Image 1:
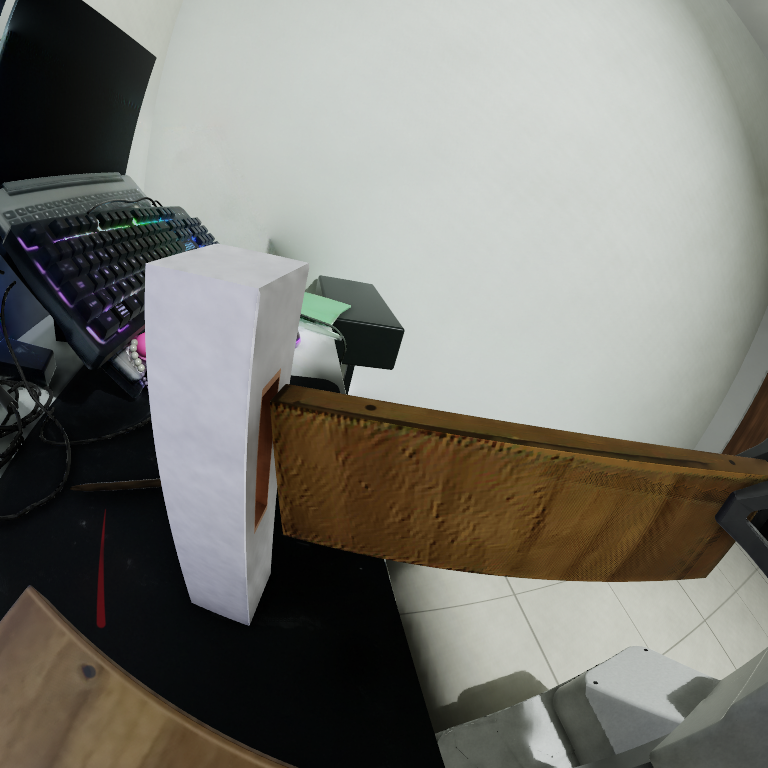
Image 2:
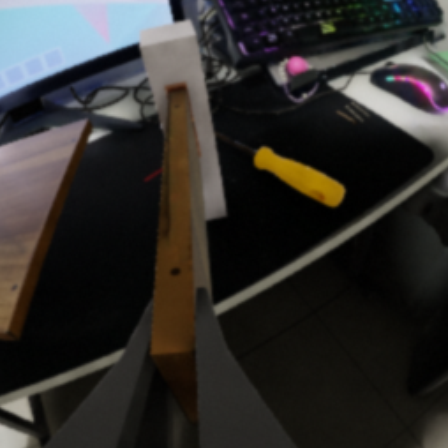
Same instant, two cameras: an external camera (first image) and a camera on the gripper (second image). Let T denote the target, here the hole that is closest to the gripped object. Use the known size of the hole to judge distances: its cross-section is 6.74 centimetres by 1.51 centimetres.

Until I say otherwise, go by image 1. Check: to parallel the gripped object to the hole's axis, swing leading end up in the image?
yes

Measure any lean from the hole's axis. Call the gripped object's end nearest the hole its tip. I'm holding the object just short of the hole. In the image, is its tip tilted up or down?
Down
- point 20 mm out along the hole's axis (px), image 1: (314, 477)
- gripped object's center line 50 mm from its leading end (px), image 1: (414, 495)
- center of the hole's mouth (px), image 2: (184, 123)
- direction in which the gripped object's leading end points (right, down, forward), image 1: [-0.98, -0.16, 0.12]
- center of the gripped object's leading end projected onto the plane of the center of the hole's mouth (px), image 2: (184, 123)
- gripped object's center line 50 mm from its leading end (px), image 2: (186, 162)
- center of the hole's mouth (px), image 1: (264, 461)
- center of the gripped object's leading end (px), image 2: (185, 129)
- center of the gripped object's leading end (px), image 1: (282, 467)
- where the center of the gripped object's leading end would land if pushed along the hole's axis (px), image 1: (264, 461)

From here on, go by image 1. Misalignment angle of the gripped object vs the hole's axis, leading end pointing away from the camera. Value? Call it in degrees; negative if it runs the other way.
9

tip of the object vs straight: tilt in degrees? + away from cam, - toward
+9°
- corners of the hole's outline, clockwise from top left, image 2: (165, 89), (185, 85), (200, 154), (182, 158)

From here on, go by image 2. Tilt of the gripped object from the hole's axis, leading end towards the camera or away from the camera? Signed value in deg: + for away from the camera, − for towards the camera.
9

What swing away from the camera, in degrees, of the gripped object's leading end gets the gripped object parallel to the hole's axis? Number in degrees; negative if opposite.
-9
